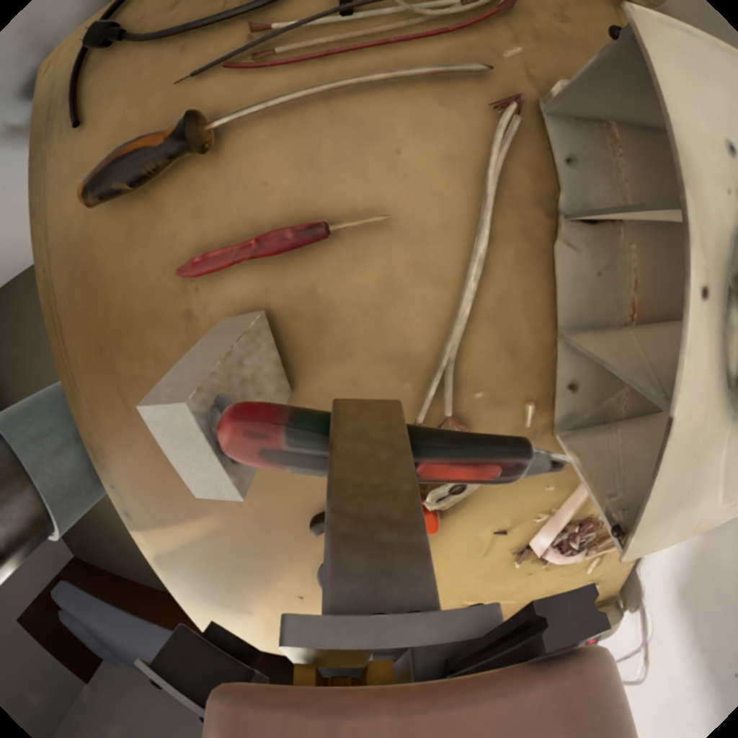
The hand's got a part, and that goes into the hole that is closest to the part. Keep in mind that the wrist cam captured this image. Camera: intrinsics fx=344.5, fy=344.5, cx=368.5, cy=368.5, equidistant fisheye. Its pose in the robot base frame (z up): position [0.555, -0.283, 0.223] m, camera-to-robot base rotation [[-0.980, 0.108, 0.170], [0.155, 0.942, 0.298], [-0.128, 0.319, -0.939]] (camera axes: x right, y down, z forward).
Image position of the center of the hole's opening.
(230, 429)

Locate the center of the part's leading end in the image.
(225, 430)

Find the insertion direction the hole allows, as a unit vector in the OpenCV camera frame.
[-0.98, 0.11, 0.17]

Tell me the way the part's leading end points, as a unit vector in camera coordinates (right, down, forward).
[-0.99, -0.10, 0.02]

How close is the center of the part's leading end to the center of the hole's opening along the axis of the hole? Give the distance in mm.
3 mm

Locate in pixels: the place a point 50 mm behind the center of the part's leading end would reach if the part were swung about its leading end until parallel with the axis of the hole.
(336, 423)

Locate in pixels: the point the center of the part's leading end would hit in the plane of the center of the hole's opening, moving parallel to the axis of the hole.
(220, 430)

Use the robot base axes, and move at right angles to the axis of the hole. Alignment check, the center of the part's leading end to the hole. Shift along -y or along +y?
+y

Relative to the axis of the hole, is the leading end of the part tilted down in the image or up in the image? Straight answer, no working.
up

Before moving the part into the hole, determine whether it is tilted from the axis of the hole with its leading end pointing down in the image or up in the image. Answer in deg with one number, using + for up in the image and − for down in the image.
11

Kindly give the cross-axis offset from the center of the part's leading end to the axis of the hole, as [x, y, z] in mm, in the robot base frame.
[0.0, 3.4, -7.1]

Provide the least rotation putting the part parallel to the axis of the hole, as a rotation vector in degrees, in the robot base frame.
[0, 4, 14]

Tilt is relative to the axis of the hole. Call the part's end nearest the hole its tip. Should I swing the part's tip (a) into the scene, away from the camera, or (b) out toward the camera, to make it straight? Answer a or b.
a

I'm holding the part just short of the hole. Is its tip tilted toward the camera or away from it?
Toward the camera.

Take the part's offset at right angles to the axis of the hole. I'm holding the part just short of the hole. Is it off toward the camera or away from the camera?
It's off toward the camera.
